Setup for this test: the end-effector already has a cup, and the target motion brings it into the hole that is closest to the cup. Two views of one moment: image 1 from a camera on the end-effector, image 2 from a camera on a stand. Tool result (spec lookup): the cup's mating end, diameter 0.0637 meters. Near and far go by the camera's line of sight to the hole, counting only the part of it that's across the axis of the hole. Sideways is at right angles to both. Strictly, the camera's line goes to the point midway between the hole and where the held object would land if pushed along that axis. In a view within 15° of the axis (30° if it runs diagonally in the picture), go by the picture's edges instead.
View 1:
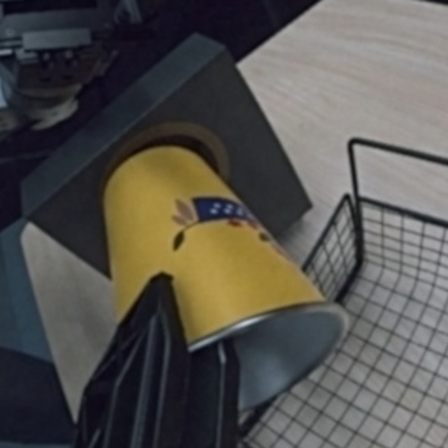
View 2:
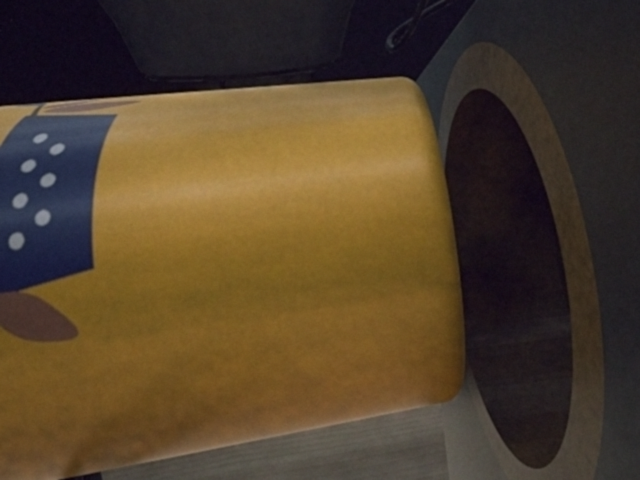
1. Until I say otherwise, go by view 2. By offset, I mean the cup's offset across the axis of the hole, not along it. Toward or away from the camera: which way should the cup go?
Toward the camera

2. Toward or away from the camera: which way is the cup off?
Away from the camera

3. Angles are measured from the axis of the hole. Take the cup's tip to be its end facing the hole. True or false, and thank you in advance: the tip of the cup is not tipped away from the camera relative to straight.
True

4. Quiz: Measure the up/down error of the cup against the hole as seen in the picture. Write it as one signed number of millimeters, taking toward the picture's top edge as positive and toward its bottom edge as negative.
+8.0 mm

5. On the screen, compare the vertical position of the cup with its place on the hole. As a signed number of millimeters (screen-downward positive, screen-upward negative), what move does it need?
+8.0 mm

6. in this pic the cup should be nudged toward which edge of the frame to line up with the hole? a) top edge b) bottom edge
b
